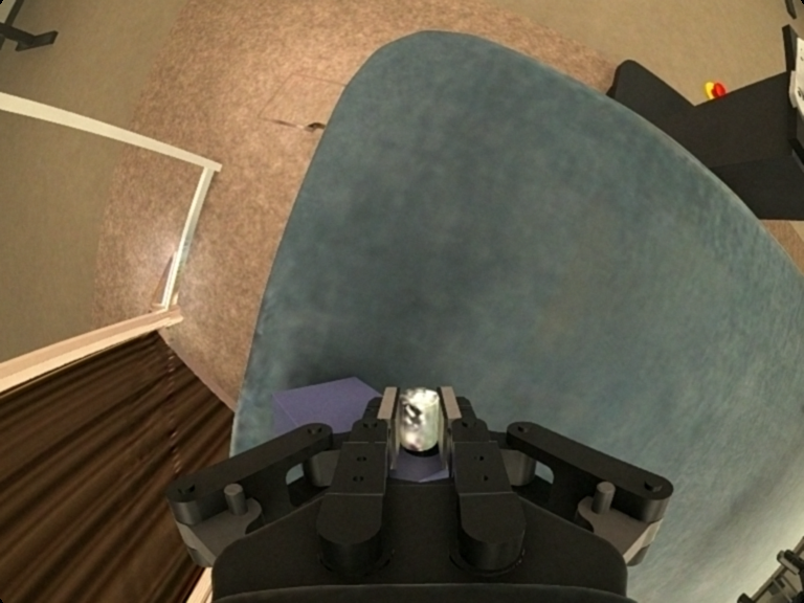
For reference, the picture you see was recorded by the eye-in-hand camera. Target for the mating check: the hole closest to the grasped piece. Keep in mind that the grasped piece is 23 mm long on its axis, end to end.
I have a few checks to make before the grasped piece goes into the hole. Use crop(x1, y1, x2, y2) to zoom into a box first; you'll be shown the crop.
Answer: crop(360, 370, 470, 480)
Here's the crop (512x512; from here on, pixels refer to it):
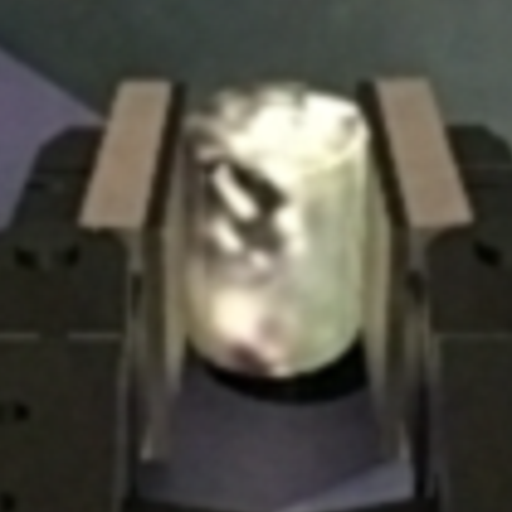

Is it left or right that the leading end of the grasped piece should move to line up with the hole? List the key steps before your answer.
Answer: Leading end at (273, 322), hole at (291, 351)
Gap along the axis ≈ 3.8 mm
Pushed straight in, it lands at (270, 354)
Its miss has a component of 21.3 px left
Scale that way ≈ 10.29 px/mm
Offset = 21.3 / 10.29 = 2.1 mm
=> Right

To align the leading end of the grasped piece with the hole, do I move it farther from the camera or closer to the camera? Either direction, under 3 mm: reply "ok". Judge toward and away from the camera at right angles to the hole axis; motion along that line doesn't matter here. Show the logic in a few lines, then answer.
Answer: Leading end at (273, 322), hole at (291, 351)
Gap along the axis ≈ 3.8 mm
Pushed straight in, it lands at (270, 354)
Its miss has a component of 5.1 px closer to the camera
Scale that way ≈ 5.61 px/mm
Offset = 5.1 / 5.61 = 0.9 mm
=> ok

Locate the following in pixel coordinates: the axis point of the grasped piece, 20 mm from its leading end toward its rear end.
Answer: (275, 152)

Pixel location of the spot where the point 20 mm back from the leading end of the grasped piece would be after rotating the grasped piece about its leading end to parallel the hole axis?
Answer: (290, 143)
